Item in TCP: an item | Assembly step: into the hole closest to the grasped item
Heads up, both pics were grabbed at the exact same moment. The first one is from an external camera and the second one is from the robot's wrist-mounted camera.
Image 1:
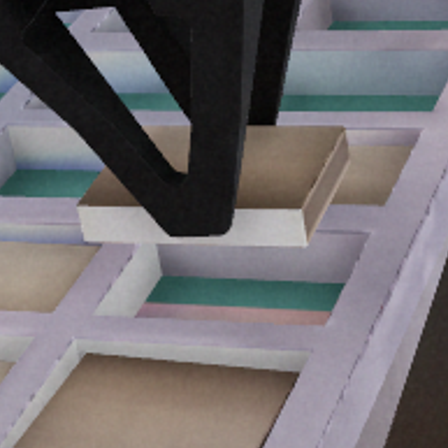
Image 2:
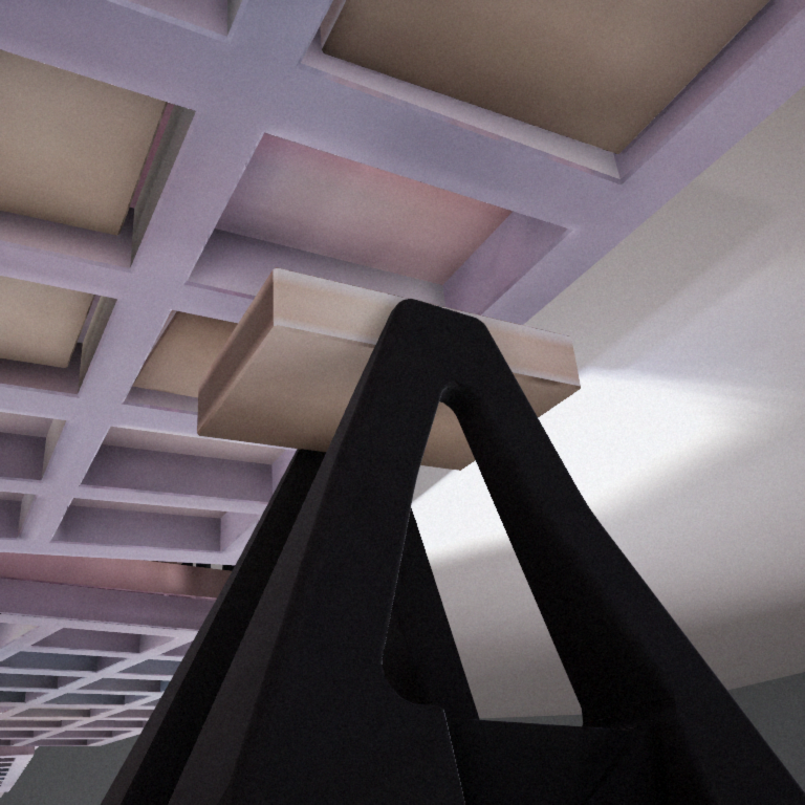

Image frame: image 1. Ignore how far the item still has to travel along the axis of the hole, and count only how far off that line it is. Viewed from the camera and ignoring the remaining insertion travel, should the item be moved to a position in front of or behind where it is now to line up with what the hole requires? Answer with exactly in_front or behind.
behind
